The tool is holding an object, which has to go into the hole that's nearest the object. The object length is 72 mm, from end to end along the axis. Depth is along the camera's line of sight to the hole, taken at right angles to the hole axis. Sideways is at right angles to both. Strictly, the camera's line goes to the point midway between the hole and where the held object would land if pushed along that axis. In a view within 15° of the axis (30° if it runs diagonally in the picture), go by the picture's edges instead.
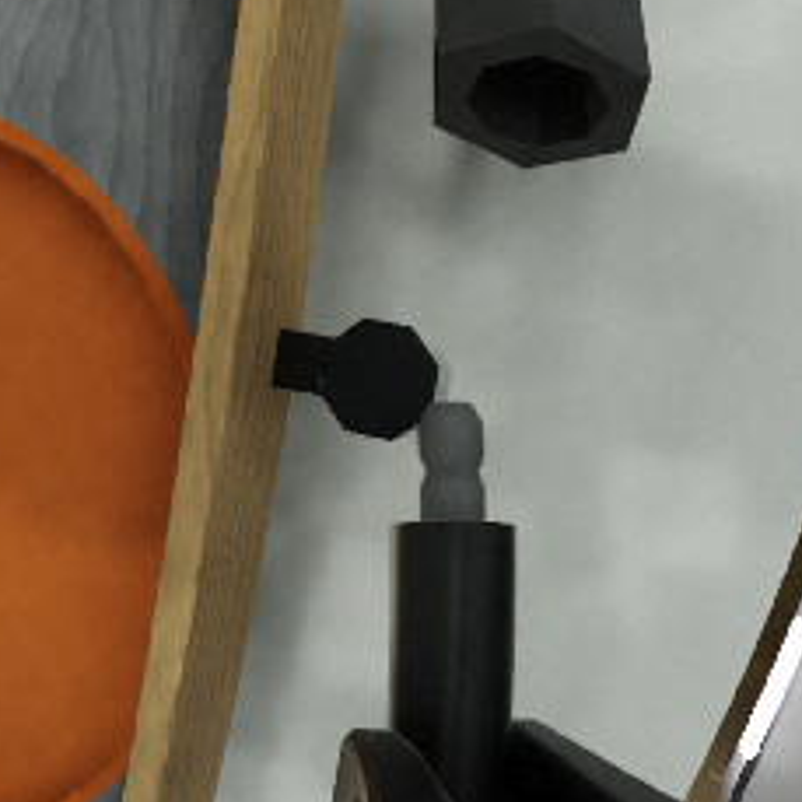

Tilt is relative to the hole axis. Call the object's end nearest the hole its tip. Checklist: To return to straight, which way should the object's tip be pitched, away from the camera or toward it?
The tip should be pitched 13° away from the camera.

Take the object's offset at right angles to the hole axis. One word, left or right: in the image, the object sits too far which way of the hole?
left

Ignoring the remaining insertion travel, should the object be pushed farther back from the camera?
No.

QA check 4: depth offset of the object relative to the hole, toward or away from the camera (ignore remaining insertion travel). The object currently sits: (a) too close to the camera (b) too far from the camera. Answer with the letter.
b

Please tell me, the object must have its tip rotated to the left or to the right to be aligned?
To the right.
